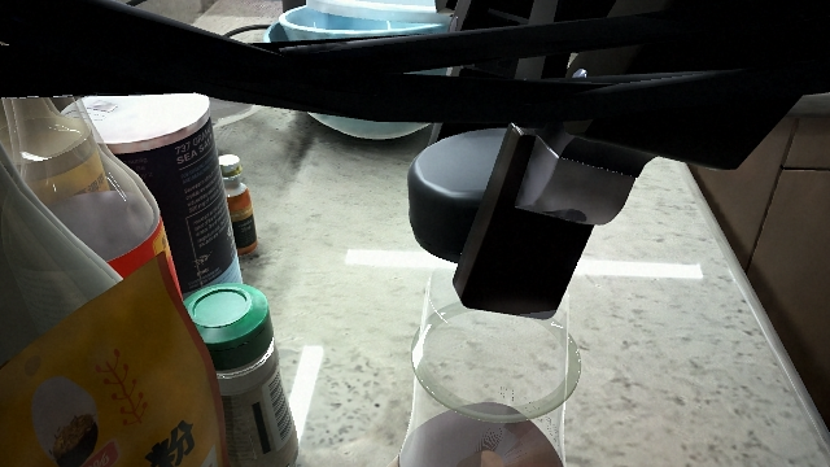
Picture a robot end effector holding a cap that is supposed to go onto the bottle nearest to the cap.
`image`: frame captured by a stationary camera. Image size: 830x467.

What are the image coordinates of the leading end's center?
(496, 221)
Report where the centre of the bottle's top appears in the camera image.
(497, 288)
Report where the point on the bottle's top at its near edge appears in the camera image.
(493, 338)
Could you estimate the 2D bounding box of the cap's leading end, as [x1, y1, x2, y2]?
[412, 183, 582, 268]
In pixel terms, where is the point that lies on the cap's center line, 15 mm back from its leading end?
(492, 162)
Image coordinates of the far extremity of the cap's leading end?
(499, 183)
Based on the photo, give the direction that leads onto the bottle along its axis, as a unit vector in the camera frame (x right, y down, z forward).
[0.01, 0.83, 0.56]
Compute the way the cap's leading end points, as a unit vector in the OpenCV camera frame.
[0.12, 0.86, 0.50]
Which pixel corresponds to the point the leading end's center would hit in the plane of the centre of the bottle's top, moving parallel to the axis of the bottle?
(494, 239)
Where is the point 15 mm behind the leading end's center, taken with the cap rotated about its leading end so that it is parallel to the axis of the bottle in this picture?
(500, 164)
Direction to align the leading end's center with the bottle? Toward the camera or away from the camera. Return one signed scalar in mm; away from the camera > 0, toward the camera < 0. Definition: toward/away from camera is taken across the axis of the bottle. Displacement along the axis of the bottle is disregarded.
-18
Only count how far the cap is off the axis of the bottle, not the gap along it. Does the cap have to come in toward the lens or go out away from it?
in
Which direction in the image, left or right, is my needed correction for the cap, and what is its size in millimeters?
Right, 1 mm
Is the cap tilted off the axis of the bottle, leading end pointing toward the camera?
Yes
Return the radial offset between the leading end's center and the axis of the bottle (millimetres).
19 mm
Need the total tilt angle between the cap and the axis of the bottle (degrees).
8°
